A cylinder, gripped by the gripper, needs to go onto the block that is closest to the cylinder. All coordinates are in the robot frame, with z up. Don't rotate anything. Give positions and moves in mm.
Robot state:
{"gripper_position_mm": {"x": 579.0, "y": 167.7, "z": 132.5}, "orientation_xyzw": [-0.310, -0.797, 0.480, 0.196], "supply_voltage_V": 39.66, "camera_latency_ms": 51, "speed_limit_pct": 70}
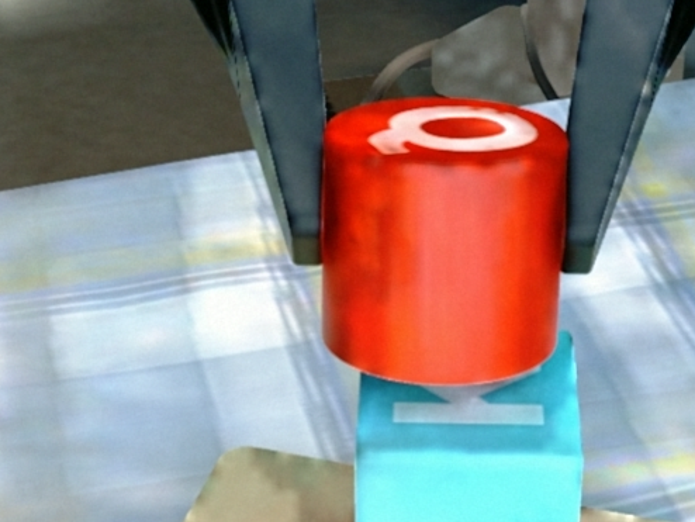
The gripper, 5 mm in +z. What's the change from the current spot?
{"x": 0.0, "y": 0.0, "z": 5.0}
